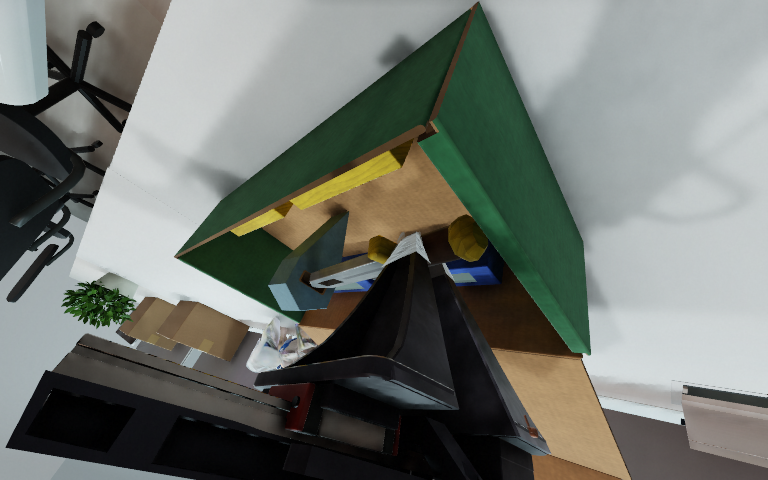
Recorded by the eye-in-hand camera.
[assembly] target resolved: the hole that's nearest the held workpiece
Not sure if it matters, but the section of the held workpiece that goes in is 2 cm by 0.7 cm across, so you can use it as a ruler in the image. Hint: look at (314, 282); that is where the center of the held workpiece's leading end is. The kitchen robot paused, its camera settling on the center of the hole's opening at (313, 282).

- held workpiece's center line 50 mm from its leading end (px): (353, 271)
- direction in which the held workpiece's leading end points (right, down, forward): [-0.67, 0.25, 0.69]
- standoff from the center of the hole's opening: 0.0018 m
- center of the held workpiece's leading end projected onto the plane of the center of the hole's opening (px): (313, 282)
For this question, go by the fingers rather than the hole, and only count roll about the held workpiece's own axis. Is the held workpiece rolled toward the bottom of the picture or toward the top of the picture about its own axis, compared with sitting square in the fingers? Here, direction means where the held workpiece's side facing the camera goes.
down
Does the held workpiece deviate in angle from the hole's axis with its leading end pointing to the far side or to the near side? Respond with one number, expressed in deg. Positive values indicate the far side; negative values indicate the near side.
2
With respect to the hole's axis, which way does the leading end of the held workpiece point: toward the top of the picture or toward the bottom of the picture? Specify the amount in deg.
down, 6°
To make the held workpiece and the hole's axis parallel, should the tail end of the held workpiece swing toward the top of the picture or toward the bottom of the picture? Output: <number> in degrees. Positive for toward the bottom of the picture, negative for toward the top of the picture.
6
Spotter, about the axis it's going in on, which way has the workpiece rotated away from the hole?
Counterclockwise
